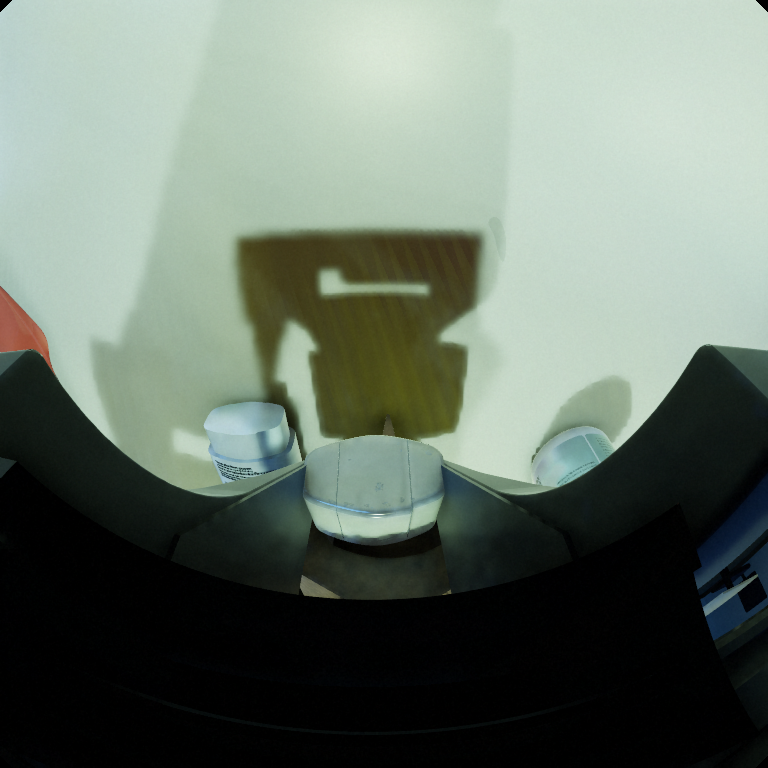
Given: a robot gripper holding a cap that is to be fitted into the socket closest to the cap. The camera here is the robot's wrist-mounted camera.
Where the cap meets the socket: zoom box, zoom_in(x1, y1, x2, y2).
zoom_in(320, 350, 570, 600)
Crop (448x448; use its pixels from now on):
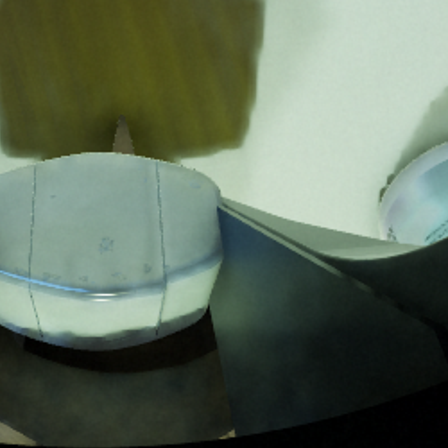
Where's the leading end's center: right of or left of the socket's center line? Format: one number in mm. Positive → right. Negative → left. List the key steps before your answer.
Leading end at (98, 281), socket at (125, 308)
Gap along the axis ≈ 5.0 mm
Pushed straight in, it lands at (99, 295)
Its miss has a component of 25.7 px left
Scale that way ≈ 4.78 px/mm
Offset = 25.7 / 4.78 = 5.4 mm
=> -5.4
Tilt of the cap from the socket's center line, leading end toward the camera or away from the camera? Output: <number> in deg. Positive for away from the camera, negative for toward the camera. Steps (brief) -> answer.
Leading end at (98, 281)
20 mm back along its center line: (96, 236)
If it were straight, that would be at (94, 216)
The difference has a component of 18.1 px toward the camera
At about 4.03 px/mm, that's 18.1 / 4.03 = 4.5 mm
Its rear end leans asin(4.5 / 20) = 13° that way, so its leading end points away from the camera
=> 13
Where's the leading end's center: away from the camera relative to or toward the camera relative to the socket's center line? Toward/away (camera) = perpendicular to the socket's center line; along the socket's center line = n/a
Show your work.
Leading end at (98, 281), socket at (125, 308)
Gap along the axis ≈ 5.0 mm
Pushed straight in, it lands at (99, 295)
Its miss has a component of 13.9 px away from the camera
Scale that way ≈ 3.8 px/mm
Offset = 13.9 / 3.8 = 3.7 mm
=> away
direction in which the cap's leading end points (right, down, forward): [0.00, 0.69, 0.73]
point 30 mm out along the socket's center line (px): (123, 210)
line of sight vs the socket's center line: 35°
